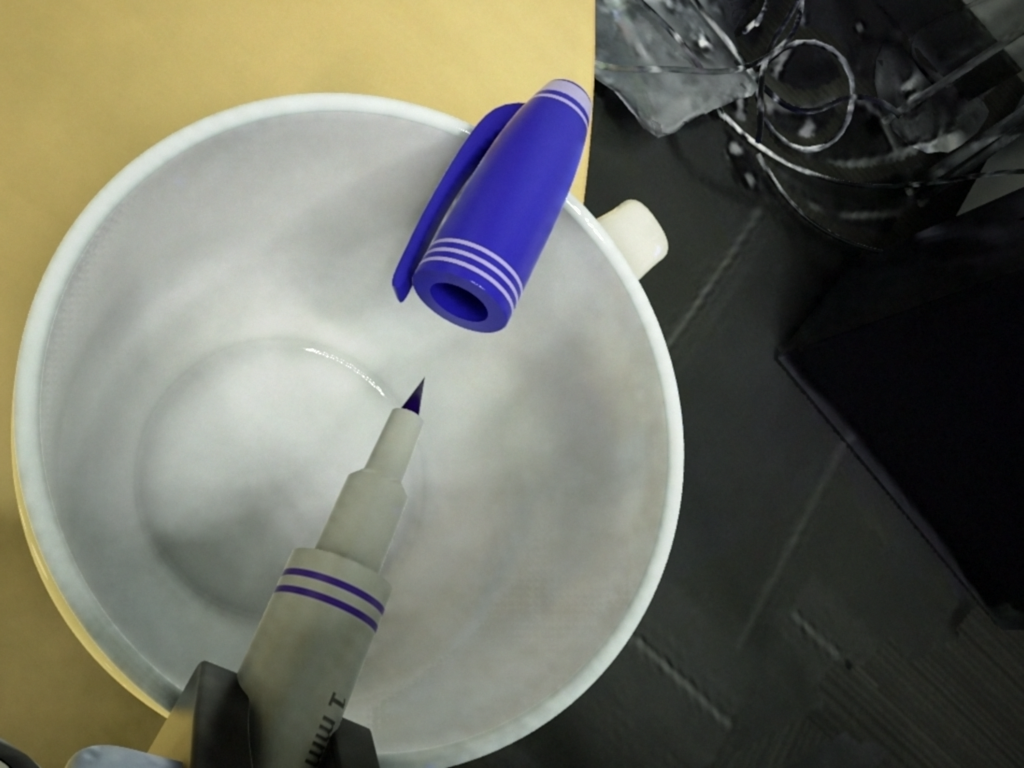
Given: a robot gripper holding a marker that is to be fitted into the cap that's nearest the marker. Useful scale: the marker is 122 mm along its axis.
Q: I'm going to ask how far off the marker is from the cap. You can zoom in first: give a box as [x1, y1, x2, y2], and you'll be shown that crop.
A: [210, 190, 540, 520]
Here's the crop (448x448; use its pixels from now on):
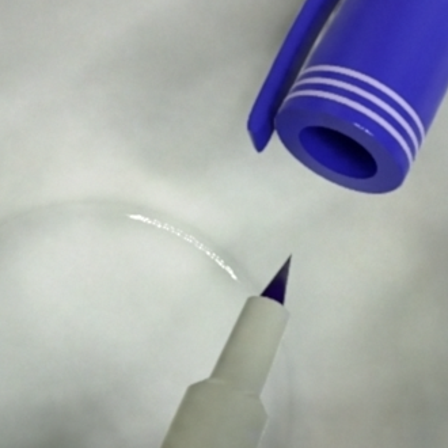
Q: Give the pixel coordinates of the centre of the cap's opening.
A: (338, 152)
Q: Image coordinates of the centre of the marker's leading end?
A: (291, 253)
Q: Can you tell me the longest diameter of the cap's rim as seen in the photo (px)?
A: 87 px
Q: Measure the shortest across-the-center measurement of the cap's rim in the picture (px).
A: 38 px
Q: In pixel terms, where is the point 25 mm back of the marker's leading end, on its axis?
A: (214, 436)
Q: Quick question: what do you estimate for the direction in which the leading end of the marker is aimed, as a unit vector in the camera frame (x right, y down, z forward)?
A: [0.31, -0.83, 0.47]
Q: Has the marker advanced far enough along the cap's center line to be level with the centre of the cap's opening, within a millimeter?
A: no
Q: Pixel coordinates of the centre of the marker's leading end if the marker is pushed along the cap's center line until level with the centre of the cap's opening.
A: (345, 150)
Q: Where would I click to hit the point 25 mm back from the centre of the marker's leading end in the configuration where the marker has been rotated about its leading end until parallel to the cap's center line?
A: (196, 434)
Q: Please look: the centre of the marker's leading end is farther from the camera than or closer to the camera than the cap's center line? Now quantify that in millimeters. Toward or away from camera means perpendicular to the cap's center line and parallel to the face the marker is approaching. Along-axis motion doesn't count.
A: closer, 1.6 mm
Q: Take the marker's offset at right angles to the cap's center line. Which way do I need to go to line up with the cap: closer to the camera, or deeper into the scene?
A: Deeper into the scene.
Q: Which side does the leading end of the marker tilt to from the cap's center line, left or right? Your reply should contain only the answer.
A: left
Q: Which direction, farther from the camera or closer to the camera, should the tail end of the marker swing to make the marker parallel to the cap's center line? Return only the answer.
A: farther
